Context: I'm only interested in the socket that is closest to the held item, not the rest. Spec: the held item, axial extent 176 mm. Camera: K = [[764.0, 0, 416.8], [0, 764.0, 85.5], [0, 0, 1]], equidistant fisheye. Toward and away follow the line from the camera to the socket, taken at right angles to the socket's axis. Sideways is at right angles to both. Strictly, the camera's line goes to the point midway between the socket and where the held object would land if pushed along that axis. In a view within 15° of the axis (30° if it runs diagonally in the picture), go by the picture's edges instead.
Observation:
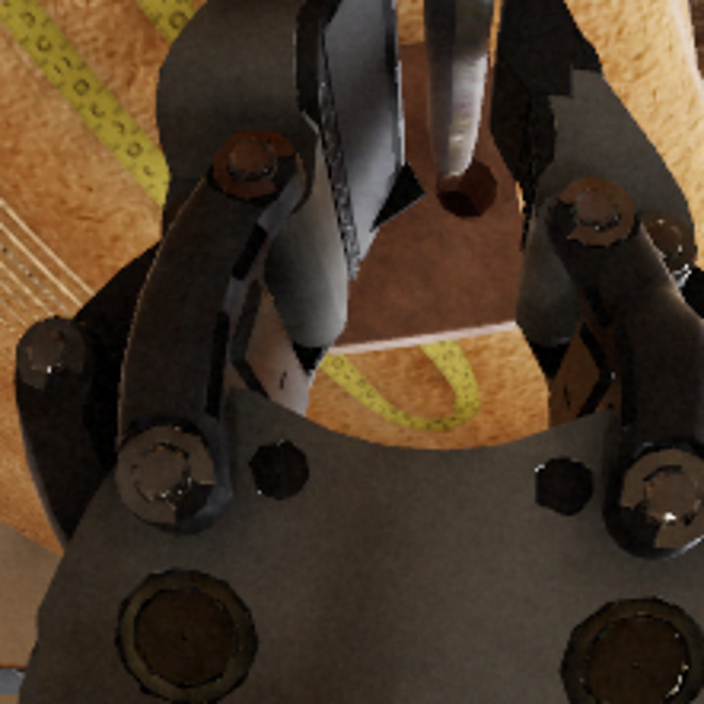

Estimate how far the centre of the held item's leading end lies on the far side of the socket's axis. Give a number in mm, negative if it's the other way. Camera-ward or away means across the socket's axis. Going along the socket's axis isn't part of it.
5.7
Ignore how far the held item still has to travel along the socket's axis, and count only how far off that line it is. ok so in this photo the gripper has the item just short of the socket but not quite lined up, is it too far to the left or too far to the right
too far to the left
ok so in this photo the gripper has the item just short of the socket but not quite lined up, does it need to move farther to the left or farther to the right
farther to the right
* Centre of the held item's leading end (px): [451, 157]
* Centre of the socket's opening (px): [466, 187]
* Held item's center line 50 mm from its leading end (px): [455, 79]
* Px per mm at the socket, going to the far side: 3.7
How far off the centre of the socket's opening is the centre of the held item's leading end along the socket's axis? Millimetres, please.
Can't tell exactly at this size: roughly 0 to 13 mm. A closer look would settle it.
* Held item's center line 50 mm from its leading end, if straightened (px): [476, 84]
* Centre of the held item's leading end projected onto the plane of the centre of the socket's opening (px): [451, 159]
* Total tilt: 5°
